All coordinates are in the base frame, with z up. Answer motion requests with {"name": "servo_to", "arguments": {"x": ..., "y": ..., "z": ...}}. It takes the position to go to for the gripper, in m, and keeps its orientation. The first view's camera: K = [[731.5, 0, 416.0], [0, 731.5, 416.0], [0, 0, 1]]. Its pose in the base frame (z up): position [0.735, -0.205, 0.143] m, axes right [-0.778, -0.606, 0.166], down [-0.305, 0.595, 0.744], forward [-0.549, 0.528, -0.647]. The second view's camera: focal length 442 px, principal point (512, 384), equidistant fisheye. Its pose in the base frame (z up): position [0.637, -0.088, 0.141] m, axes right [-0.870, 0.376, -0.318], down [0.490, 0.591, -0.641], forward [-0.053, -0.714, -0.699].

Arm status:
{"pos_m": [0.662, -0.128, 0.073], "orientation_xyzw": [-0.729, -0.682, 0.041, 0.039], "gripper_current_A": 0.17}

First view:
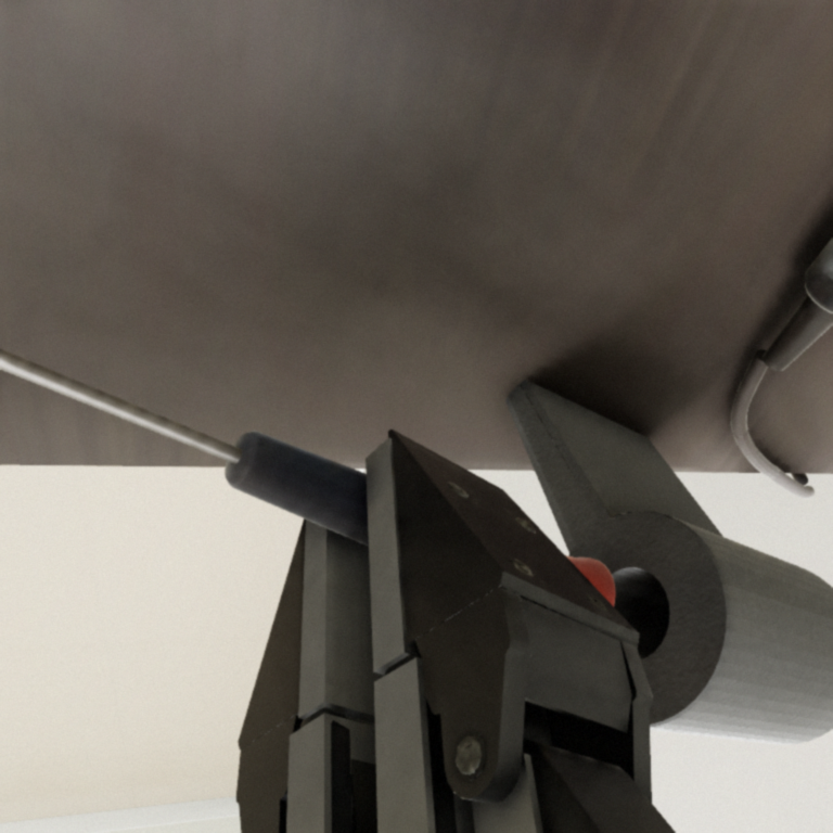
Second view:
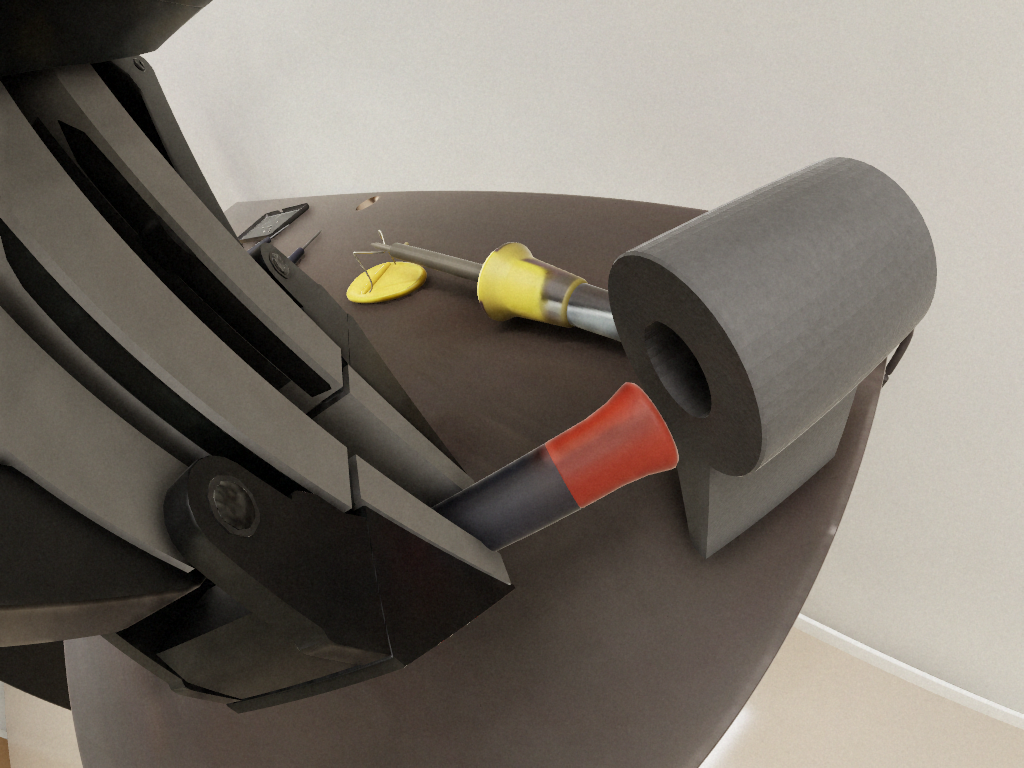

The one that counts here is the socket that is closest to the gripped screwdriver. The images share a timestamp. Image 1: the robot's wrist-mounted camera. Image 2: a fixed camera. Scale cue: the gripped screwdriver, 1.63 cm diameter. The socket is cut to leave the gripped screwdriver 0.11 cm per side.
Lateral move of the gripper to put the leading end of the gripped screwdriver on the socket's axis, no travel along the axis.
{"name": "servo_to", "arguments": {"x": 0.662, "y": -0.132, "z": 0.077}}

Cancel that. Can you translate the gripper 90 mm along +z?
{"name": "servo_to", "arguments": {"x": 0.662, "y": -0.128, "z": 0.163}}
